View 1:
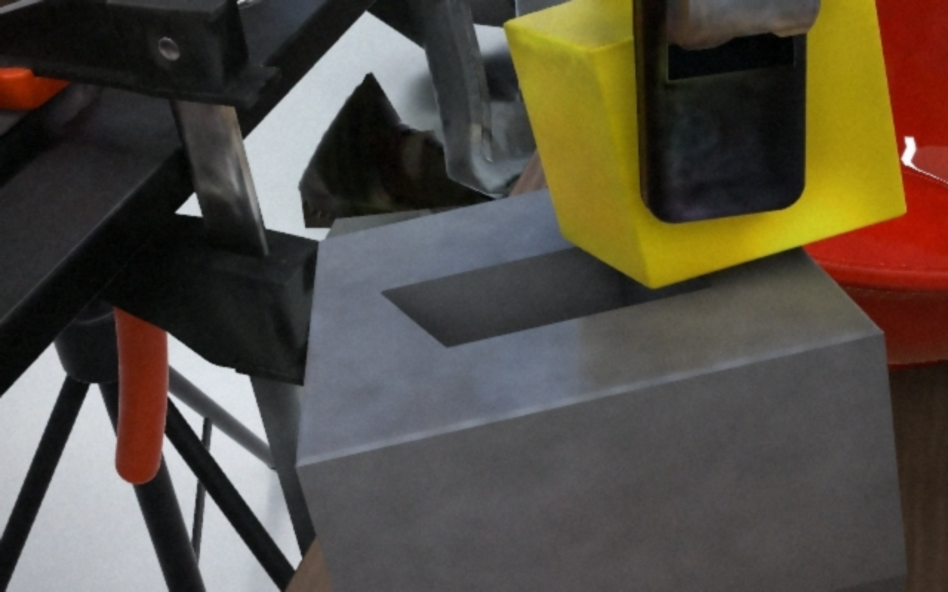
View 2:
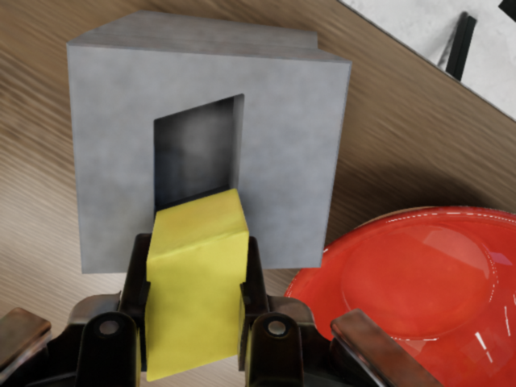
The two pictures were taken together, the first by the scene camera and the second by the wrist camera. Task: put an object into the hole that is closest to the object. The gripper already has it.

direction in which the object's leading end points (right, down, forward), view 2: [-0.11, -0.32, 0.94]
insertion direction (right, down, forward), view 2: [-0.18, -0.39, 0.90]
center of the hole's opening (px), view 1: x=536, y=289
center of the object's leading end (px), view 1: x=724, y=226
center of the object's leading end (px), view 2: x=195, y=252
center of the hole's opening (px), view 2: x=197, y=166
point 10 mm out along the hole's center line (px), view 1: x=523, y=230
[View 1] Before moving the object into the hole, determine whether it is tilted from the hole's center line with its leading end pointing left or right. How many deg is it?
4 deg right
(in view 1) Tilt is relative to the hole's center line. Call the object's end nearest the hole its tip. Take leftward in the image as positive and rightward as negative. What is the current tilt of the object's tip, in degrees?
-4°
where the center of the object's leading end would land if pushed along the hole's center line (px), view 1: x=727, y=245
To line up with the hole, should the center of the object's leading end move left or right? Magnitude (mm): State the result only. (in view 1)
30.5 mm left
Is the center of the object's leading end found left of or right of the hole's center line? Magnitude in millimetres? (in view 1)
30.5 mm right
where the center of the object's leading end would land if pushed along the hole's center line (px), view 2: x=194, y=247
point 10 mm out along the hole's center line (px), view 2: x=199, y=177
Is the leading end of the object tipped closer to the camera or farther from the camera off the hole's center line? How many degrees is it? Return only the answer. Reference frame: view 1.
5 deg farther
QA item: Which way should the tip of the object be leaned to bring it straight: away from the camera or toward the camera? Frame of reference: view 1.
The tip should be leaned 5° toward the camera.
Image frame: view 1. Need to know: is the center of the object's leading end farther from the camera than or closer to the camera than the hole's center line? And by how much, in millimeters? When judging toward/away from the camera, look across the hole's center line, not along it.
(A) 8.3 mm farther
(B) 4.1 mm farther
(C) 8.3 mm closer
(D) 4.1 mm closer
B
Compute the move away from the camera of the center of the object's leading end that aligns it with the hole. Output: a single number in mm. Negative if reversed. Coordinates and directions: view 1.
-4.1
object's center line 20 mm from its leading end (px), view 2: x=194, y=279
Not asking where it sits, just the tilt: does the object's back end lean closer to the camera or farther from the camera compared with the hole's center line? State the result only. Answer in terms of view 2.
closer
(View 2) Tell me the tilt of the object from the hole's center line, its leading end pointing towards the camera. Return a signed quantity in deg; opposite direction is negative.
-5
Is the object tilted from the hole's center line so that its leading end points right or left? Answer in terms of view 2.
right
